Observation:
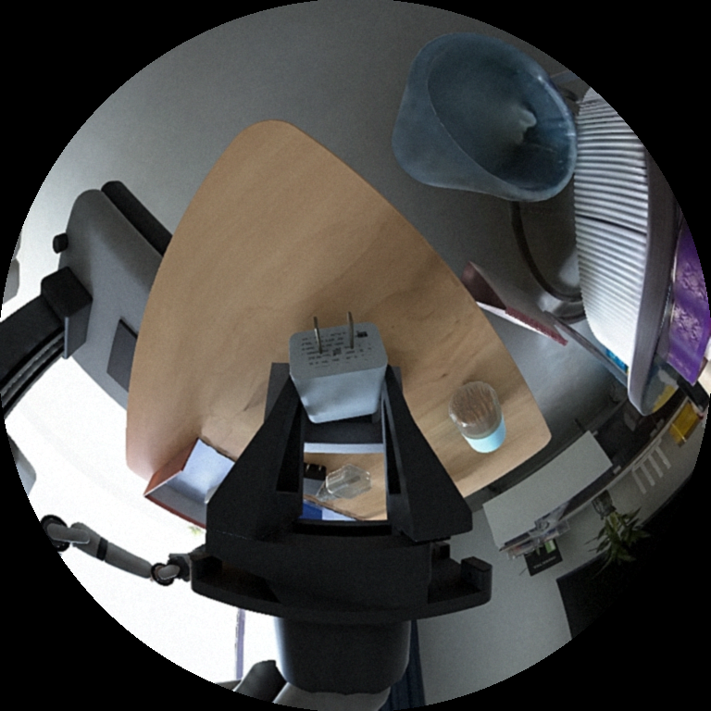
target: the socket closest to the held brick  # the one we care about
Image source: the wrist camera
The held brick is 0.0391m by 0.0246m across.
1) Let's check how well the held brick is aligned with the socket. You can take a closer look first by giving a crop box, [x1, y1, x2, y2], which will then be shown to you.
[270, 300, 430, 460]
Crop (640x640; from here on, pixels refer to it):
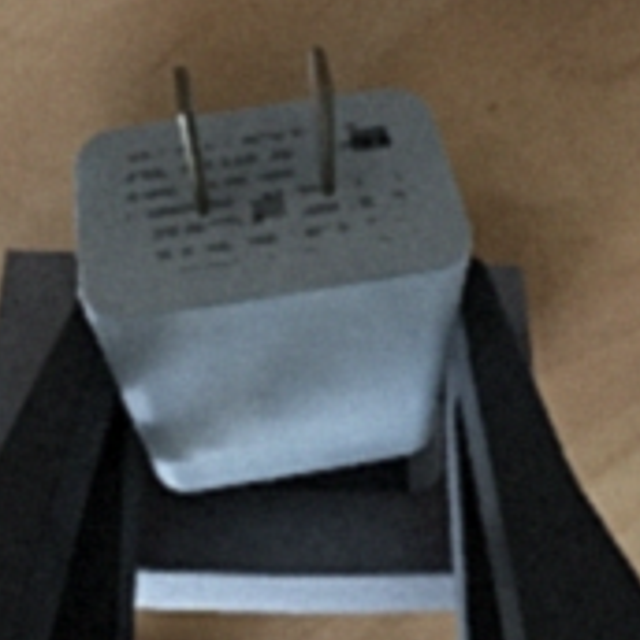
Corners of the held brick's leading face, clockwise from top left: (142, 344), (401, 302), (440, 450), (160, 497)
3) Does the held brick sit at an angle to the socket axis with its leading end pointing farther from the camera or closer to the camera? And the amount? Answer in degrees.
5° closer
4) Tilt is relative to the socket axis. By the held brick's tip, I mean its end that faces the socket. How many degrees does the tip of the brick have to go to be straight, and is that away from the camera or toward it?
5°, away from the camera
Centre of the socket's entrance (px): (307, 408)
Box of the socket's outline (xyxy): [167, 326, 445, 490]
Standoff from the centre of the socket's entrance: 5 mm
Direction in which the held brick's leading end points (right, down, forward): [0.00, 0.58, 0.81]
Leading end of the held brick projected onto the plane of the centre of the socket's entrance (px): (284, 409)
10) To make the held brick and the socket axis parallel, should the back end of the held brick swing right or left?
Right
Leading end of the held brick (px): (286, 396)
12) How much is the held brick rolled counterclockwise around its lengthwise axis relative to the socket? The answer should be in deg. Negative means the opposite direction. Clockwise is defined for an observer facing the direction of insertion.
10
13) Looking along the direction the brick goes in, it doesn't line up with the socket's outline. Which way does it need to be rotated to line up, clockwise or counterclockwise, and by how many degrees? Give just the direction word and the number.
clockwise 10
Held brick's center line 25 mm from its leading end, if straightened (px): (293, 325)
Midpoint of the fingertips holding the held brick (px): (290, 277)
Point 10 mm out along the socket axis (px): (311, 384)
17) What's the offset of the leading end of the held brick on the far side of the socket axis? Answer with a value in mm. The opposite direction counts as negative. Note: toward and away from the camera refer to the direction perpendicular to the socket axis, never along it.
-1
